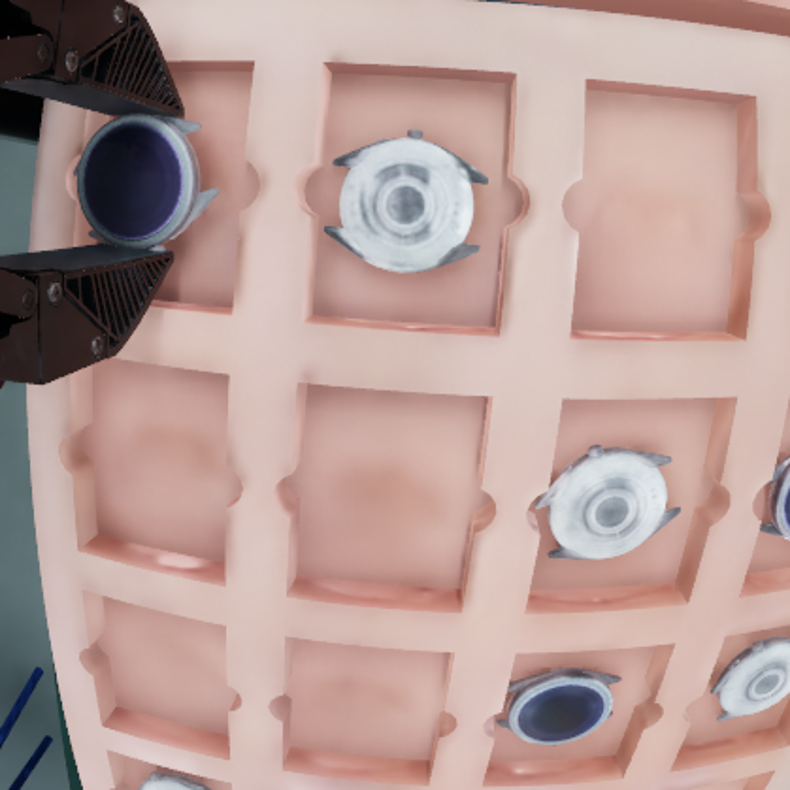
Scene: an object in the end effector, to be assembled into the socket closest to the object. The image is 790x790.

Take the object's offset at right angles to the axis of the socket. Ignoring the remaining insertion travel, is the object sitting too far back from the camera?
Yes.

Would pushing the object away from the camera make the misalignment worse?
Yes
